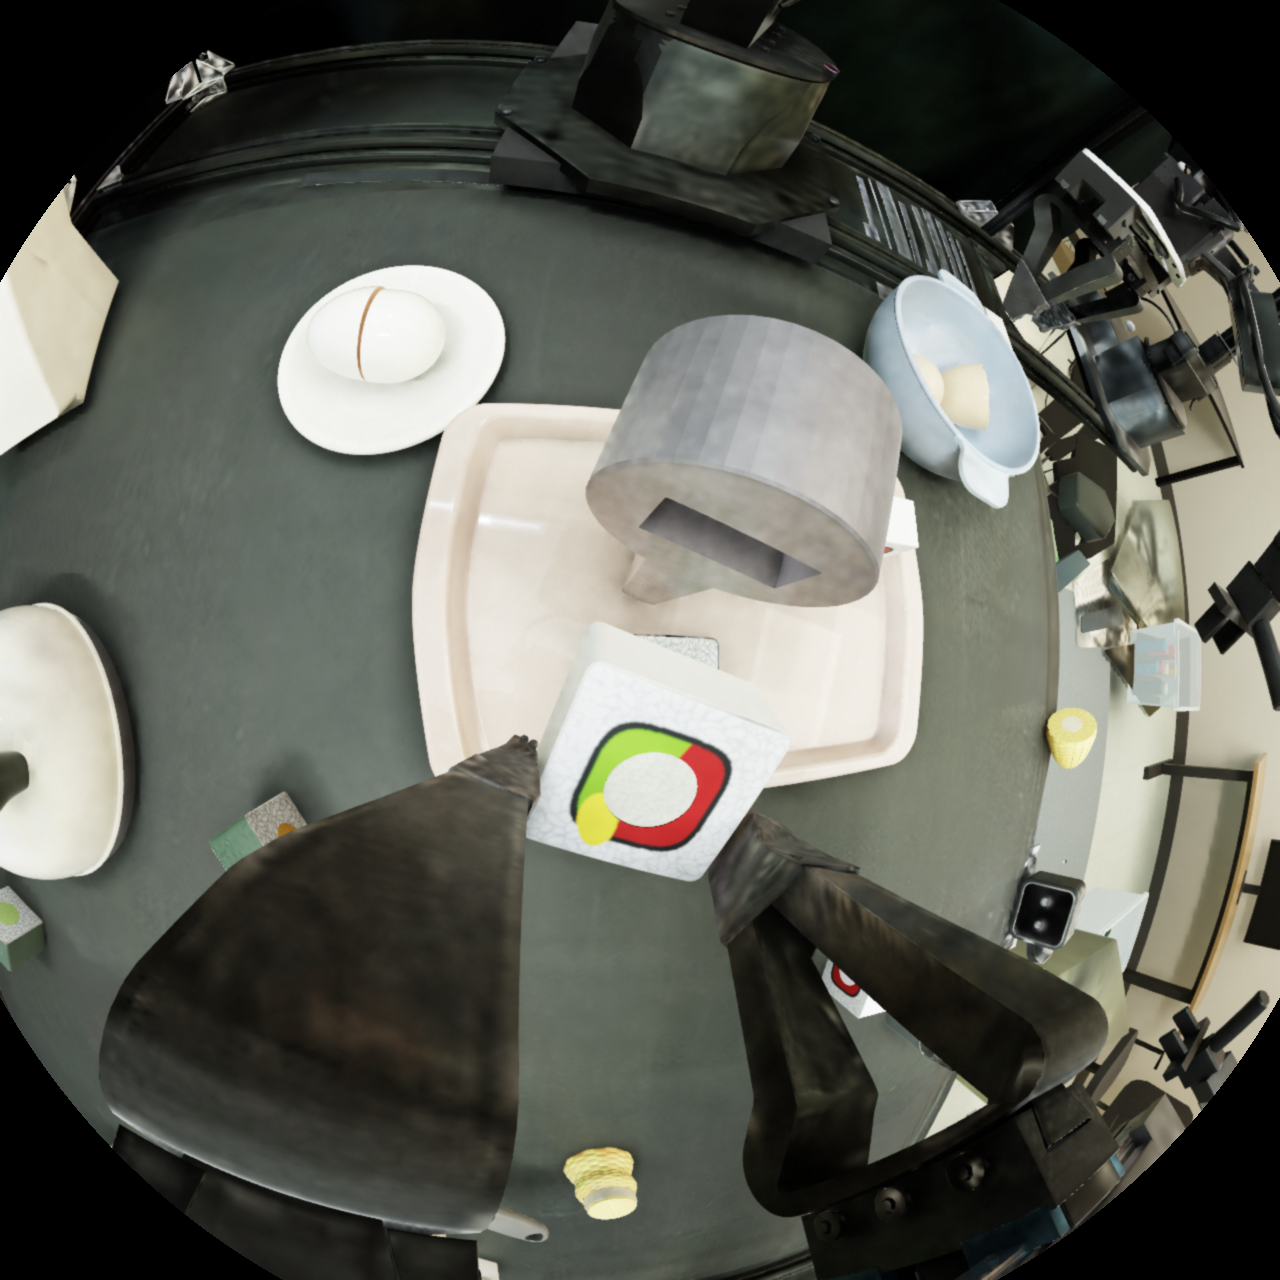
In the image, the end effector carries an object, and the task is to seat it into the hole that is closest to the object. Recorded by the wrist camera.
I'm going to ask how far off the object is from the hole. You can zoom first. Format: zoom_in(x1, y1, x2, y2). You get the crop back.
zoom_in(330, 320, 1040, 1030)
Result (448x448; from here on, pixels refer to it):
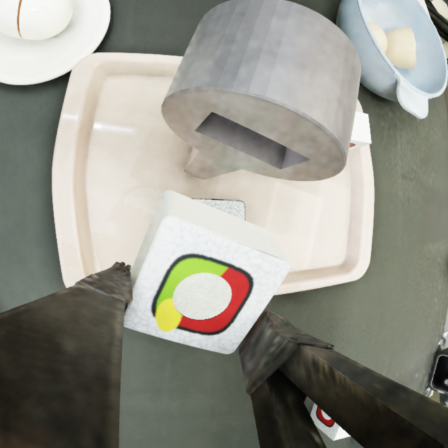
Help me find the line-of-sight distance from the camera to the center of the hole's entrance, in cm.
11.6 cm
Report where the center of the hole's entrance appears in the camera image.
(250, 144)
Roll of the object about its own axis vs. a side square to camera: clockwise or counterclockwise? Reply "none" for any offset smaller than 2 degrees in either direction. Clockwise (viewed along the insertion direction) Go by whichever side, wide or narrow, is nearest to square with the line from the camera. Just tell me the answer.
clockwise
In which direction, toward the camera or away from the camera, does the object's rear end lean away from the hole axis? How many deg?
away, 23 degrees
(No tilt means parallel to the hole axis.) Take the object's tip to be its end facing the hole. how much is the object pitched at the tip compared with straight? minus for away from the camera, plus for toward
+23°
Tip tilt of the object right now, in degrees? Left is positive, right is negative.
-8°
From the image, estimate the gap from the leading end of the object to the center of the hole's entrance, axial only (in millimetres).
32.1 mm
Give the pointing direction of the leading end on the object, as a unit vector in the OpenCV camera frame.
[0.41, -0.87, -0.26]
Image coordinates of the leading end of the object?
(227, 223)
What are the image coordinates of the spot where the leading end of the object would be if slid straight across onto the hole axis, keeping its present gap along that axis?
(222, 228)
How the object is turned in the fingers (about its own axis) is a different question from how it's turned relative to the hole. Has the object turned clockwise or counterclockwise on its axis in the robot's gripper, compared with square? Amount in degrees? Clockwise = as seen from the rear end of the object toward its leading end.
counterclockwise, 1 degree
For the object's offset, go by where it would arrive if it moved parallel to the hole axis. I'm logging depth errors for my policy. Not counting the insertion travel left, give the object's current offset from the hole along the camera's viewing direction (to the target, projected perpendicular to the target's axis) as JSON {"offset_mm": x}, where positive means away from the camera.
{"offset_mm": -19.7}
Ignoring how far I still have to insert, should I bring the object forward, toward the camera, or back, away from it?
I should bring it back.
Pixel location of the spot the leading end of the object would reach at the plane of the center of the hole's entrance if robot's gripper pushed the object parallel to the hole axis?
(260, 122)
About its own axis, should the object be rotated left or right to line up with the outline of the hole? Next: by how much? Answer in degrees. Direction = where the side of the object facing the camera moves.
0 degrees
